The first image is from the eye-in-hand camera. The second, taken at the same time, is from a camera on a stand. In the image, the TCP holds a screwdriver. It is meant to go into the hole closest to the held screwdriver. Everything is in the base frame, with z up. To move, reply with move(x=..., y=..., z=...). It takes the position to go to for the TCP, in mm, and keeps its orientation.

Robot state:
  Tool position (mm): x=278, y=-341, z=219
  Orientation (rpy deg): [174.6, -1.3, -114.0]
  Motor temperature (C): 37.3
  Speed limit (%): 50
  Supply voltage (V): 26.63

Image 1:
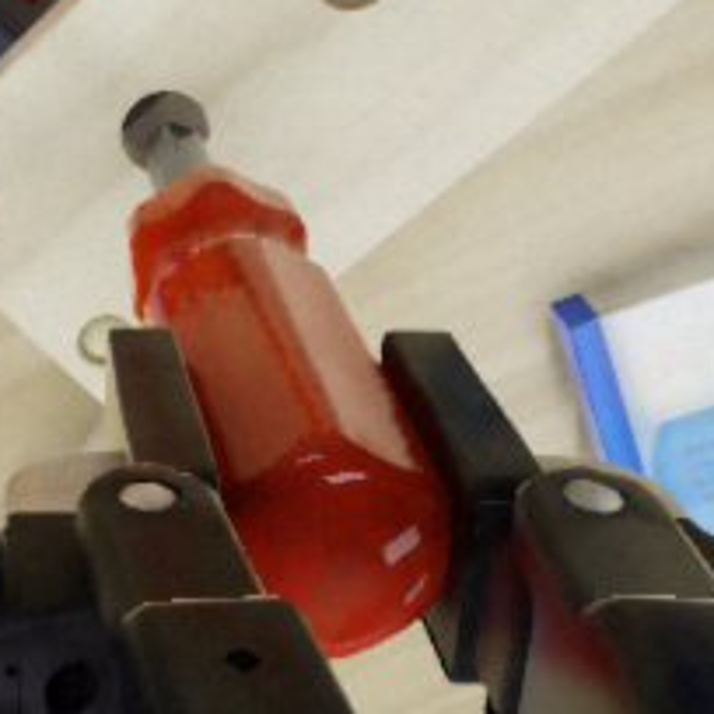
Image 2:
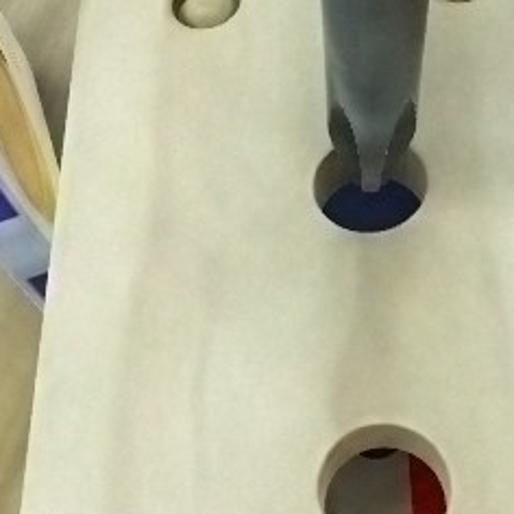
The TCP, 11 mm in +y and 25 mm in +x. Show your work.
Now at x=278, y=-341, z=219
Move by x=25, y=11, z=0
x: 278 + 25 = 303
y: -341 + 11 = -330
z: 219 + 0 = 219
=> move(x=303, y=-330, z=219)
